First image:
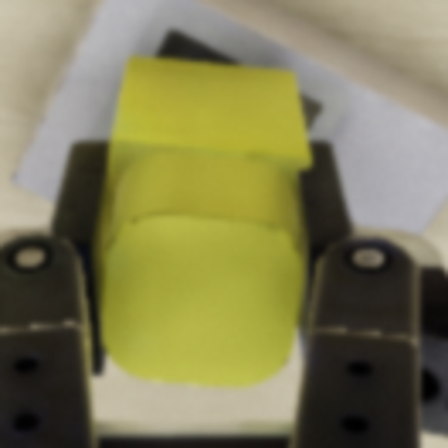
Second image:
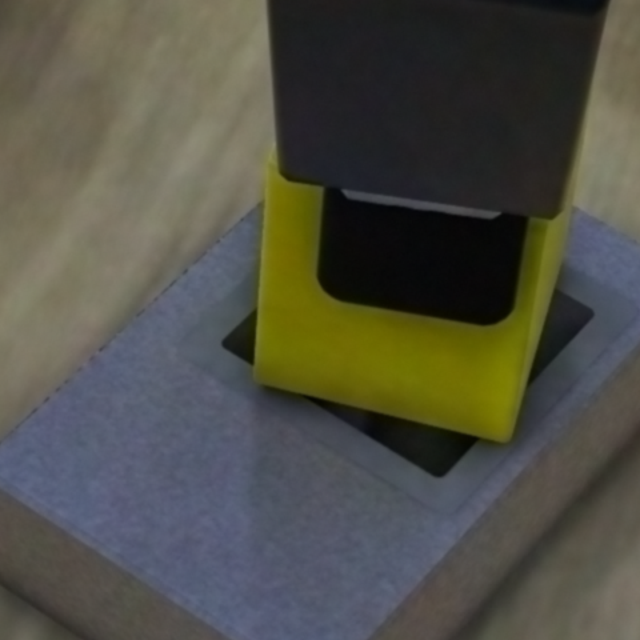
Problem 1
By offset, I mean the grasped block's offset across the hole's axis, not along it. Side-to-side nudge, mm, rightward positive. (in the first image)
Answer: 1 mm
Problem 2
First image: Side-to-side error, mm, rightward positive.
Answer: -1 mm
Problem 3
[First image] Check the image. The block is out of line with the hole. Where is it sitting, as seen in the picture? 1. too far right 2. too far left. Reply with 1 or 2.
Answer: 2
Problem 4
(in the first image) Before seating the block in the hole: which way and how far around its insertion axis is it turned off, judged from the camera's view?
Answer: counterclockwise 22.4°
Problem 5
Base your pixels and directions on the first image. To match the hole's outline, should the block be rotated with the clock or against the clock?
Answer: with
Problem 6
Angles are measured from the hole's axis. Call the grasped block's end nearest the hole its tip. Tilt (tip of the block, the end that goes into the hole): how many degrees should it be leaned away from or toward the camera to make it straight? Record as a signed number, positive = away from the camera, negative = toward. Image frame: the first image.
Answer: -1.6°
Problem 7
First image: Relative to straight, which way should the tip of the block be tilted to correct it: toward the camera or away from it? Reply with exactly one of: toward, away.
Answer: toward
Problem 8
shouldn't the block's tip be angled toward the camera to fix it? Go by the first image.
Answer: yes
